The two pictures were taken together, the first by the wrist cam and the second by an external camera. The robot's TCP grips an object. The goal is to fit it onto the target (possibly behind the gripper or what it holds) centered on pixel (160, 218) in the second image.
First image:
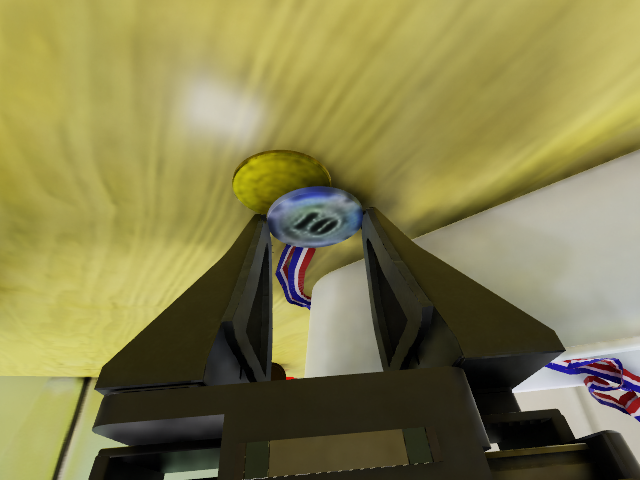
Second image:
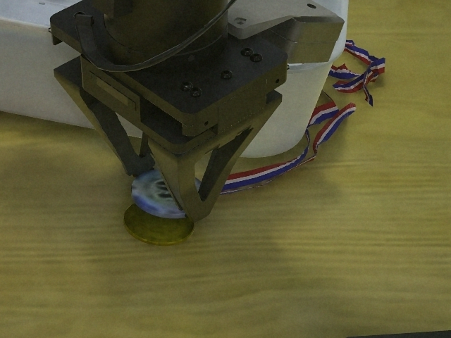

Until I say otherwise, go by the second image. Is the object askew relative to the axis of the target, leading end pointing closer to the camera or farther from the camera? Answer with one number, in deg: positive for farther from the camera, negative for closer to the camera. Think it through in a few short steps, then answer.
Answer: Leading end at (169, 195)
10 mm back along its center line: (171, 180)
If it were straight, that would be at (171, 180)
The difference has a component of 0.0 px closer to the camera
At about 1.11 px/mm, that's 0.0 / 1.11 = 0.0 mm
Its rear end leans asin(0.0 / 10) = 0° that way
Final answer: 0

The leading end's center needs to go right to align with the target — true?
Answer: no

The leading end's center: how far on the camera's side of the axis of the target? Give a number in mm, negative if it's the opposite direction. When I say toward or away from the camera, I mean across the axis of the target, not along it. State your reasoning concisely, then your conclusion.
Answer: The second image: leading end at (169, 195), target at (160, 218)
The first image: leading end at (315, 217), target at (284, 192)
Let g be the gap along the axis, d the offset away from the second image's camera, and s the offset to the right in the second image
s ≈ 2.6 mm
In the second image it looks 12.6 mm out along the axis: 0.8 g + 0.6 d = 12.6
In the first image it looks 12.5 mm across the axis (right is positive): 0.74 d - 0.67 s = 12.5
Solving: g = 1.3 mm, d = 19.2 mm
Final answer: -19.2
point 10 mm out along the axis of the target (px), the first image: (285, 214)
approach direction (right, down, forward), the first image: [-0.06, -0.86, 0.50]
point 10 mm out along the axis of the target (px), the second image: (162, 203)
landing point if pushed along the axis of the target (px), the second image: (168, 197)
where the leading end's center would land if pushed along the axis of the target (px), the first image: (315, 214)
